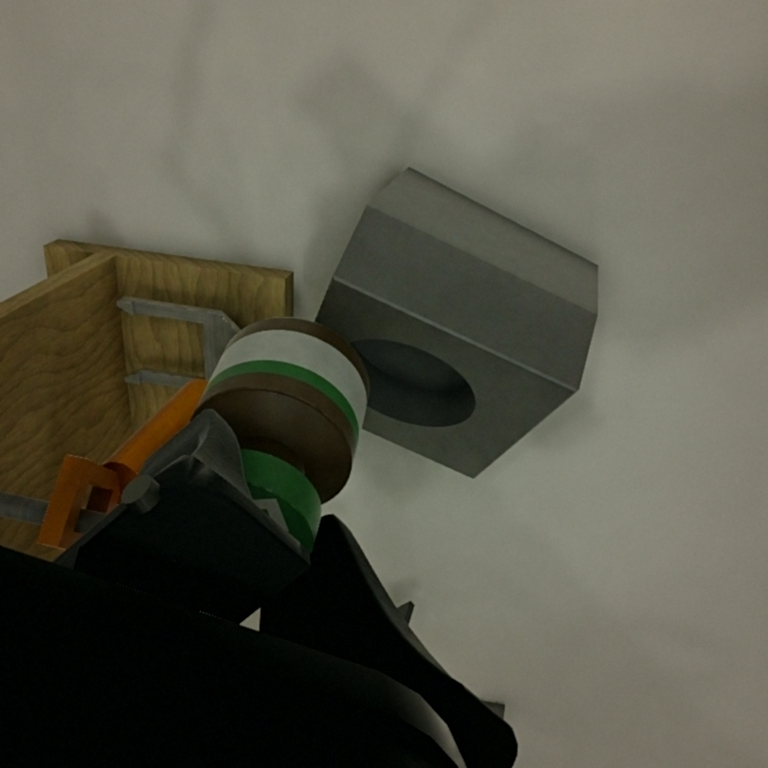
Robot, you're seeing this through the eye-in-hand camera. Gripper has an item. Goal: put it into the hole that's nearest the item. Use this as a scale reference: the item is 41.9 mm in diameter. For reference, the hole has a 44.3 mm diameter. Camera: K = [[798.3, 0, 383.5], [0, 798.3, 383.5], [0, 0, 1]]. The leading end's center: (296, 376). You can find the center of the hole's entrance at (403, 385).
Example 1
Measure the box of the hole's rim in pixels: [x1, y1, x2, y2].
[333, 339, 475, 427]

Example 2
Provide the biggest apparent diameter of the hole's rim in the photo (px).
150

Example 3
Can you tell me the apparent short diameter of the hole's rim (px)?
74

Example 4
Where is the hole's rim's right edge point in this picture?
(471, 414)

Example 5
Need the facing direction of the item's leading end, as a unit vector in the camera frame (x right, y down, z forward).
[0.13, -0.61, 0.78]

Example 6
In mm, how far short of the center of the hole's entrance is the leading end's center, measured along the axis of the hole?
14.1 mm

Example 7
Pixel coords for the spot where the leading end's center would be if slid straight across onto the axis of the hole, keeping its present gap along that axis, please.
(388, 425)

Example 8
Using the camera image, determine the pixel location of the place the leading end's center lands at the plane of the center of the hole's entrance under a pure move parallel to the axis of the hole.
(315, 337)

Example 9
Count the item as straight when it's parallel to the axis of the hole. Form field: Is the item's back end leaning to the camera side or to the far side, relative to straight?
The back end leans 23° to the camera side.

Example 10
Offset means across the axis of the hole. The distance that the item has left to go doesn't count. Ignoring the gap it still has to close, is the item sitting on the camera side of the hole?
Yes

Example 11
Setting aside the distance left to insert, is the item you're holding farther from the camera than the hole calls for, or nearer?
Nearer

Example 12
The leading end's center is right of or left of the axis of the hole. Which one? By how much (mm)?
29.3 mm left

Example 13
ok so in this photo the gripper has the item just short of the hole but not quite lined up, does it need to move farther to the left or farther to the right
farther to the right
